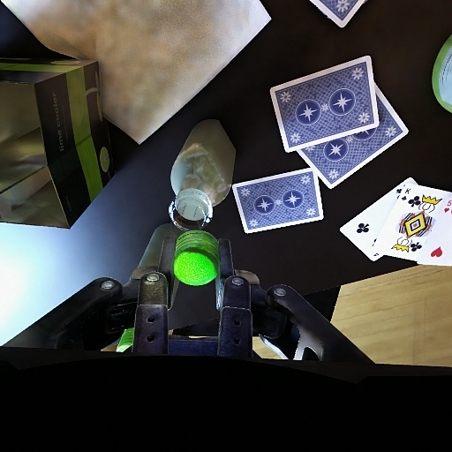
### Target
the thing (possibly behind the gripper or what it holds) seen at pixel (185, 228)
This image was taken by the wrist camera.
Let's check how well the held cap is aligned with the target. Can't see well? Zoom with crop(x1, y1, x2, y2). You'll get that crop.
crop(140, 200, 240, 300)
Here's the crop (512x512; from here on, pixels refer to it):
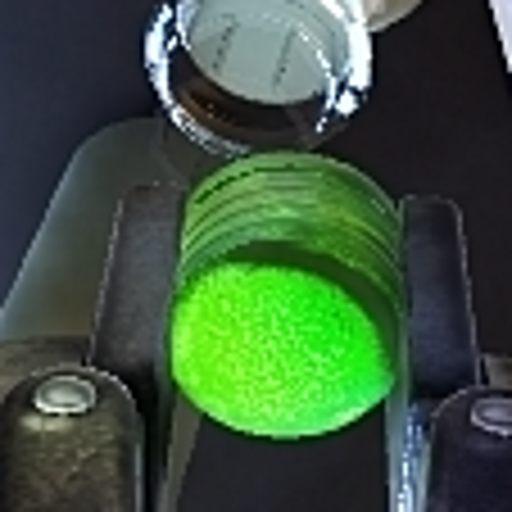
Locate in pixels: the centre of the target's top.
(231, 142)
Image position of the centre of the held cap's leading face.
(289, 250)
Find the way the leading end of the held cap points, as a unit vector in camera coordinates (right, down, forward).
[-0.05, -0.49, 0.87]
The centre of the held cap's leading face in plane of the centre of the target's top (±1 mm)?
No
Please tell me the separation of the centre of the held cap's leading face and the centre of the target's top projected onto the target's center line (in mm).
20 mm
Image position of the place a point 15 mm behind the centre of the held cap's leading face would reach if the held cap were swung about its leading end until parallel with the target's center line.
(268, 334)
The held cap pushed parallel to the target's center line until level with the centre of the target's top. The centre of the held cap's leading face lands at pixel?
(313, 152)
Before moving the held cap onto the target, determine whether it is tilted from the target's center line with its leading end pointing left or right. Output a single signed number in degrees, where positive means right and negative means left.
-6.2
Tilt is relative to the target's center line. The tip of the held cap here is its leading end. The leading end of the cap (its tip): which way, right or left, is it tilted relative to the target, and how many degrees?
Left, 6.2°
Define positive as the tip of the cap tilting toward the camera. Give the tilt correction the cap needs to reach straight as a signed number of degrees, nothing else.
4.4
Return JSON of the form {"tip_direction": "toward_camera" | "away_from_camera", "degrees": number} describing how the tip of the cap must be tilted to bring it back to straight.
{"tip_direction": "toward_camera", "degrees": 4.4}
